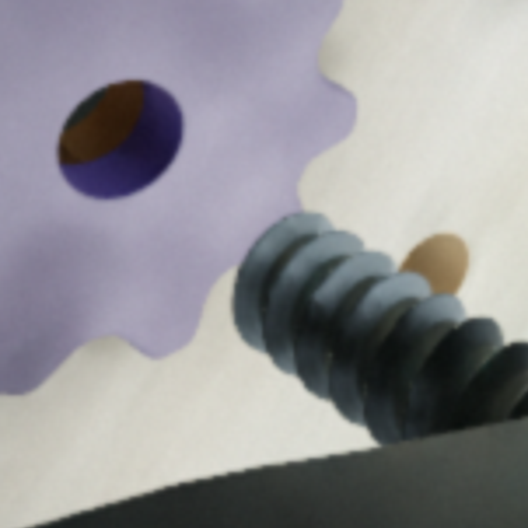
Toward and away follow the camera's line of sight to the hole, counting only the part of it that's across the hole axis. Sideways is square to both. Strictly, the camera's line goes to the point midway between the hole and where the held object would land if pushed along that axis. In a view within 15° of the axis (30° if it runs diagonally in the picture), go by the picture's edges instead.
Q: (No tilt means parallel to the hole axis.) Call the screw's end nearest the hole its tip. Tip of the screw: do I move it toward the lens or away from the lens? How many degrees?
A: Away from the lens, 3.1°
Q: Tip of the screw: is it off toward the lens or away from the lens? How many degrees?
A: Toward the lens, 3.1°
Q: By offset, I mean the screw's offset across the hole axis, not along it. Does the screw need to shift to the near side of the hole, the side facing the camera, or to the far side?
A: near
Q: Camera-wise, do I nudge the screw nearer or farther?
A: nearer
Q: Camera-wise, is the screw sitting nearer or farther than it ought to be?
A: farther
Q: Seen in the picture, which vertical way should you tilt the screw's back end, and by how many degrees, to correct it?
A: Down, 3.9°
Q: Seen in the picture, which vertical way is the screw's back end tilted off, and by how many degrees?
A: Up, 3.9°
